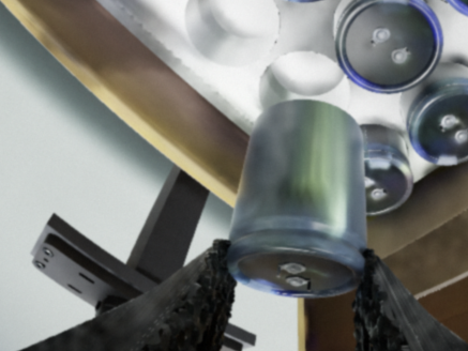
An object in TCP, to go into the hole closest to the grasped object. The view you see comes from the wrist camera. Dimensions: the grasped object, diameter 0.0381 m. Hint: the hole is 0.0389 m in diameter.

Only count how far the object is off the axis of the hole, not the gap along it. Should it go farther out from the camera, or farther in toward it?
Farther out from the camera, 2.0 mm.
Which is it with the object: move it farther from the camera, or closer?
Move it farther from the camera, 2.0 mm.
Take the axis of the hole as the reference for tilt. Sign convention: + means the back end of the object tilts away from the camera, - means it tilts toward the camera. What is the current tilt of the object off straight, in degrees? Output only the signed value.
+12
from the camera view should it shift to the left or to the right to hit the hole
to the left
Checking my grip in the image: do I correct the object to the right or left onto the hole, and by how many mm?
Left, 3.2 mm
